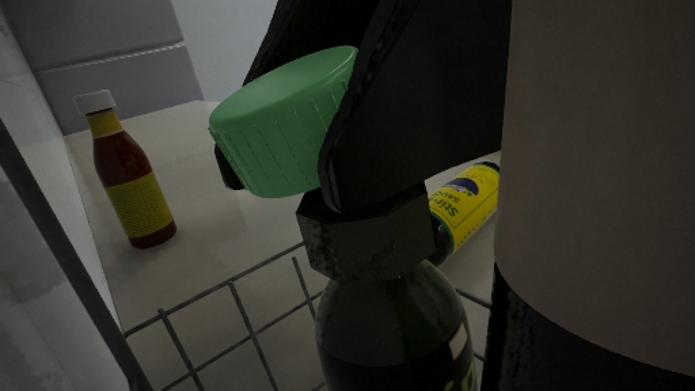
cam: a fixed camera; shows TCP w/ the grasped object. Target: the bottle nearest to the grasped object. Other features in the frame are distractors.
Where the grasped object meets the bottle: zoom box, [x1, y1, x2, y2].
[180, 0, 530, 350]
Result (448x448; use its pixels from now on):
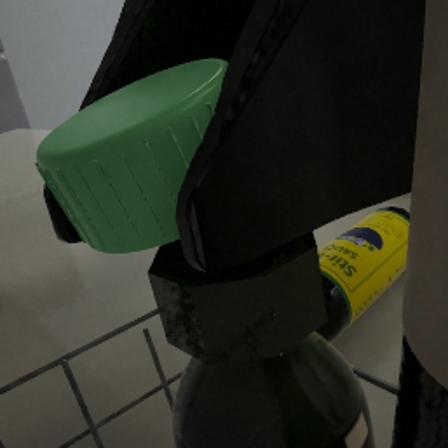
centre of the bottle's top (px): (230, 244)
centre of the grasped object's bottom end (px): (174, 193)
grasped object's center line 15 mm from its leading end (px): (137, 118)
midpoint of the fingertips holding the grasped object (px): (105, 182)
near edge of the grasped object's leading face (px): (183, 239)
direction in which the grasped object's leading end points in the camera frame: [0.38, 0.79, 0.49]
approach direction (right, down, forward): [0.20, 0.90, 0.38]
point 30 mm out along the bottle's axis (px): (194, 71)
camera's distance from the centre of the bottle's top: 9.1 cm
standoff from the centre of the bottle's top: 10 mm
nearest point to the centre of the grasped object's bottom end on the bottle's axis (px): (219, 192)
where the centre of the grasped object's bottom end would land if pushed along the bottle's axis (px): (186, 242)
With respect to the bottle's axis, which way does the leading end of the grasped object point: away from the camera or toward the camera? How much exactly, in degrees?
away, 7.5°
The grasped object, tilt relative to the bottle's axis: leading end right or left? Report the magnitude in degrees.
right, 11.6°
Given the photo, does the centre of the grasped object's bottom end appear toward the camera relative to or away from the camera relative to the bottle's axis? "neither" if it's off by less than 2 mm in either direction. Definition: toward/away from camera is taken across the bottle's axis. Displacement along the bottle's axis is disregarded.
away
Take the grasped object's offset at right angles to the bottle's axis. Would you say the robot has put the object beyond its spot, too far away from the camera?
Yes
